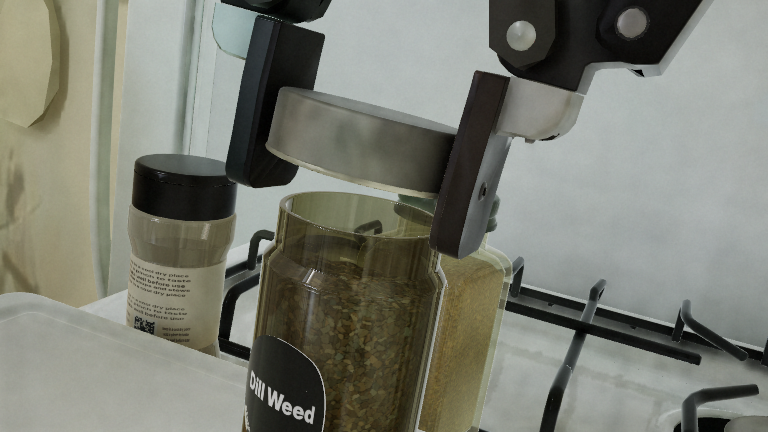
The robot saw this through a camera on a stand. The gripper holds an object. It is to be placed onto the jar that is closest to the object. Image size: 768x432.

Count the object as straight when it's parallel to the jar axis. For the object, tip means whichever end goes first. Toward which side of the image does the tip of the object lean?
Left
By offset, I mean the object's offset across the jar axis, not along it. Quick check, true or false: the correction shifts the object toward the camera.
False
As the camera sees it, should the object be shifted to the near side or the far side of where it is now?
the far side
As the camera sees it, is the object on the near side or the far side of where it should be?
the near side
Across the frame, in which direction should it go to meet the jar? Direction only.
right
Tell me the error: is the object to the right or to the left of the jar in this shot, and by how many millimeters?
To the left, 1 millimeter
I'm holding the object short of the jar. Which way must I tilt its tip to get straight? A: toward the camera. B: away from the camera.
B
